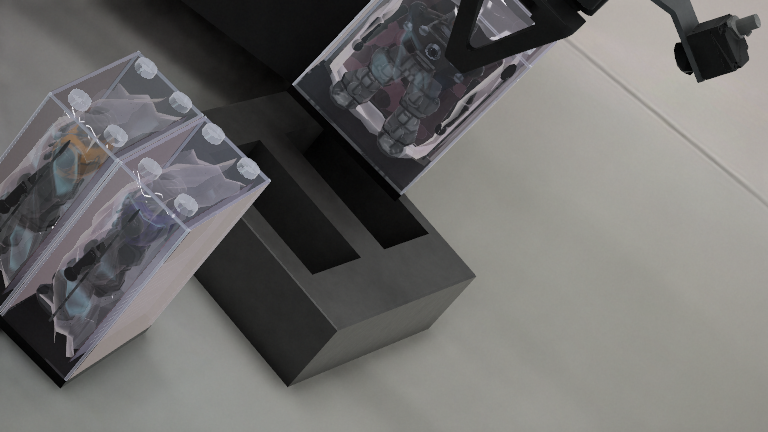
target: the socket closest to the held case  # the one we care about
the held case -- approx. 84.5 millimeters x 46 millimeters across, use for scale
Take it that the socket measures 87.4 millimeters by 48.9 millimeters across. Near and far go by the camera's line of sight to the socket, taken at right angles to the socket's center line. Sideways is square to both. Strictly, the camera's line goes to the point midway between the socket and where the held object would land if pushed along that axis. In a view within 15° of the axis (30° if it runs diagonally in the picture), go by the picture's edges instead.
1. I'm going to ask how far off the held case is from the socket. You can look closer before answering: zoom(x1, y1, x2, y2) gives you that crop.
zoom(120, 0, 480, 360)
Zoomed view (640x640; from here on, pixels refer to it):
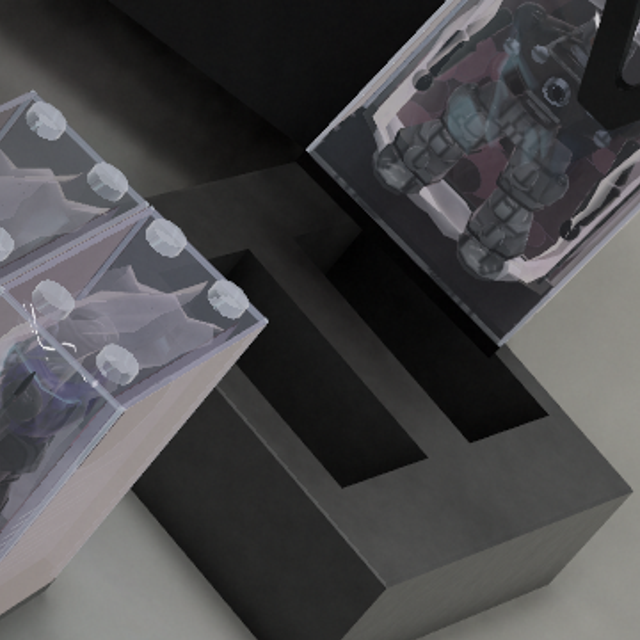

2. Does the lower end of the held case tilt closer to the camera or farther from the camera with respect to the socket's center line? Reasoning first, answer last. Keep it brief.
Lower end at (420, 234)
50 mm back along its center line: (520, 132)
If it were straight, that would be at (514, 123)
The difference has a component of 2.6 px closer to the camera
At about 1.46 px/mm, that's 2.6 / 1.46 = 1.8 mm
Its upper end leans asin(1.8 / 50) = 2° that way, so its lower end points farther from the camera
=> farther

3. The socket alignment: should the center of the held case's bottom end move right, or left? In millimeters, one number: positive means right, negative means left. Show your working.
Lower end at (420, 234), socket at (421, 326)
Gap along the axis ≈ 30.3 mm
Pushed straight in, it lands at (365, 300)
Its miss has a component of 59.9 px left
Scale that way ≈ 3.19 px/mm
Offset = 59.9 / 3.19 = 18.8 mm
=> 18.8

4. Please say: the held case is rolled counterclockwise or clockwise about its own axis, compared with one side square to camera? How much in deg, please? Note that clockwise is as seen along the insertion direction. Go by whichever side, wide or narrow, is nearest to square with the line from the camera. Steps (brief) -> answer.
Across its lower end, its midline runs from (324, 137) to (516, 332)
Square to the camera, that would run from (322, 139) to (518, 330)
So it's rolled about 2° clockwise
=> clockwise, 2 deg

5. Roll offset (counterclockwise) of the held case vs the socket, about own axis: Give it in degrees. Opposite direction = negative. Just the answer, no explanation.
13

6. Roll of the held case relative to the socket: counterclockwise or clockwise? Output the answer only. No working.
counterclockwise

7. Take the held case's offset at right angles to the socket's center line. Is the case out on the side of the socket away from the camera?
No

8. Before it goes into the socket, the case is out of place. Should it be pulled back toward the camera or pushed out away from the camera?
Pushed out

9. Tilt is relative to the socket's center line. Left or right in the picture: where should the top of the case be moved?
Left

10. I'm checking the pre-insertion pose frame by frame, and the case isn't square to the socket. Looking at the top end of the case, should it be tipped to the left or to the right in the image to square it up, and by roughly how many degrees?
To the left, about 4°
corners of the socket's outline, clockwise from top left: (291, 237), (374, 215), (549, 415), (469, 443)
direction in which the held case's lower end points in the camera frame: [-0.61, 0.60, 0.51]
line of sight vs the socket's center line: 61 deg
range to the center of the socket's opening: 146.4 cm
